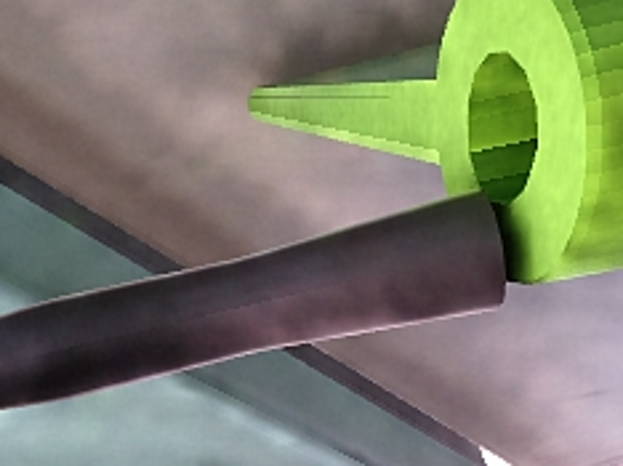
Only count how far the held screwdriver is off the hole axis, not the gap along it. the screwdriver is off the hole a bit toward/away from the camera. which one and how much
away, 1.7 mm
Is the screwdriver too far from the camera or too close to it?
Too far from the camera, by 1.7 mm.
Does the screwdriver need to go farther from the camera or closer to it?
Closer to the camera, by 1.7 mm.
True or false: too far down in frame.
True
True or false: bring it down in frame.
False
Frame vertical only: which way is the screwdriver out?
Toward the bottom
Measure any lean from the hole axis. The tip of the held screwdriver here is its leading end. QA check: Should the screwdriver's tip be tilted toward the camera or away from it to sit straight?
The tip should be tilted 10° away from the camera.
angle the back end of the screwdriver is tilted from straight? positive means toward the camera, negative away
-10°
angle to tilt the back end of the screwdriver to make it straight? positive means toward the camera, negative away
+10°
